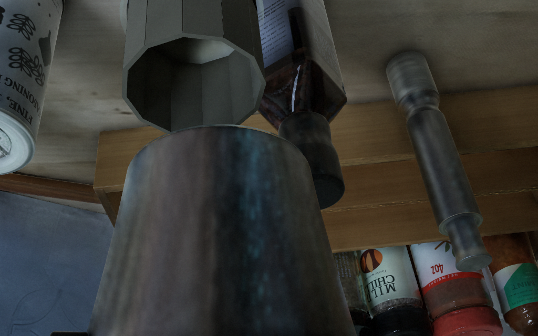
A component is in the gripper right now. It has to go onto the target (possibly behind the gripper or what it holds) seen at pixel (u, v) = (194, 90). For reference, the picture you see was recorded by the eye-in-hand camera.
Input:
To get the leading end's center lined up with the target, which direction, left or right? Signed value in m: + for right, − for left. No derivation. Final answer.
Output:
-0.0062
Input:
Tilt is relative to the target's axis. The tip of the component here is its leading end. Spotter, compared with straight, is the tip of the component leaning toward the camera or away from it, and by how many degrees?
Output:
Toward the camera, 5°
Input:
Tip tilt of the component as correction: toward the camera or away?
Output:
As correction, the tip should be tilted 5° away from the camera.
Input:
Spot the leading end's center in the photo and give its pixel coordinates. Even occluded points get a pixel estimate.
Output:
x=219, y=179
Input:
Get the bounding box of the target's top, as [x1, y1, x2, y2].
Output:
[121, 33, 264, 136]
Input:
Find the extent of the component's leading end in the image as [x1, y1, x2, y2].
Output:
[127, 123, 310, 222]
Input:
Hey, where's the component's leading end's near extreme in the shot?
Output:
x=219, y=122
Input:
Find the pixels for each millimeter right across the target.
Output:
3.4
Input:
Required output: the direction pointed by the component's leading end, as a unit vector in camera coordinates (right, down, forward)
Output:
[-0.05, -0.84, 0.54]
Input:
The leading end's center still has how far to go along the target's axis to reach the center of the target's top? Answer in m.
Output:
0.0332 m
